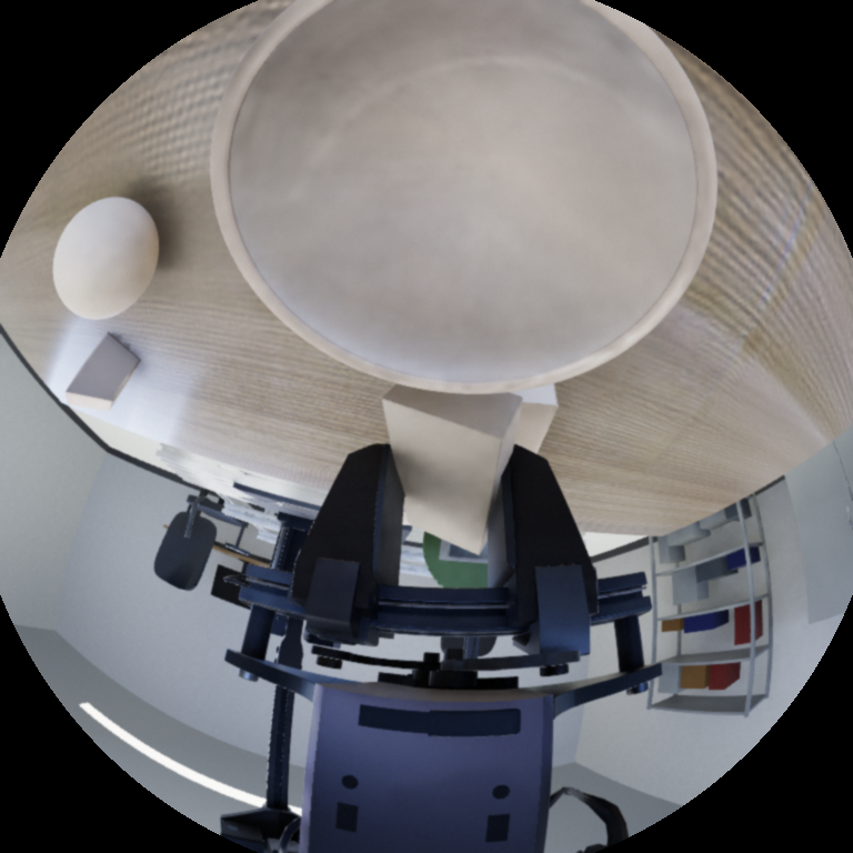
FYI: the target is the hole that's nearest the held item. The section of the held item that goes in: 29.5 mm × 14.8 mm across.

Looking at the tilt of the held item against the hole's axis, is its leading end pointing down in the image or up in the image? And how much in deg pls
12° down

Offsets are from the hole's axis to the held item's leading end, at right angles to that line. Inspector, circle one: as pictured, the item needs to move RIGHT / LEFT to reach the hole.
Right

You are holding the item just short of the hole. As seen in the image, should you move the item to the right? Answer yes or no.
Yes

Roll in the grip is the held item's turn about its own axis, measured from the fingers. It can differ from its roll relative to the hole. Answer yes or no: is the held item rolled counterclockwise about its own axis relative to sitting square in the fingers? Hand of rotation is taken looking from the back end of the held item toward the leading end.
no

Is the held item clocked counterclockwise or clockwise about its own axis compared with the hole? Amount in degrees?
21° clockwise

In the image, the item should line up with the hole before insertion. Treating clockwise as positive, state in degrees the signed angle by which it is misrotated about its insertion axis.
+21°

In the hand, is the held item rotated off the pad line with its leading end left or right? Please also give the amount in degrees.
0°

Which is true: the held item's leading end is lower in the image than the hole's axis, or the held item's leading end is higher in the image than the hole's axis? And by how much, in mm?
0.3 mm lower

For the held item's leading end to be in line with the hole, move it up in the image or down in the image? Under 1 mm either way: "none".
none

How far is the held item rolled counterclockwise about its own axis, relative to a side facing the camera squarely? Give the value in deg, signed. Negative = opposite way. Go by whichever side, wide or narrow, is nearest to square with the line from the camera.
-27

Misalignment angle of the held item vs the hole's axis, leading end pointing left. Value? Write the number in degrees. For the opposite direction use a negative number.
1

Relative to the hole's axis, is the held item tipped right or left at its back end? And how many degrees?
1° right
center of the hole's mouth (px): x=481, y=542
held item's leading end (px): x=451, y=523
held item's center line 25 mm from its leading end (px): x=452, y=485
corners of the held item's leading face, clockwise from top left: x=427, y=494, x=496, y=522, x=479, y=556, x=407, y=523
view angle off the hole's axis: 13°
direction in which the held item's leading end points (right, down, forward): [0.06, 0.71, 0.70]
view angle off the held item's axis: 28°

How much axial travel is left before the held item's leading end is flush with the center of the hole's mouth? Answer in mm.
Hard to tell from nearly end-on: roughly 25 to 41 mm. A look from the side would help.
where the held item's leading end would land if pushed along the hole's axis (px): x=452, y=544
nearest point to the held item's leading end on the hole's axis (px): x=488, y=521
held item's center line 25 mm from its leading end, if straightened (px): x=450, y=500
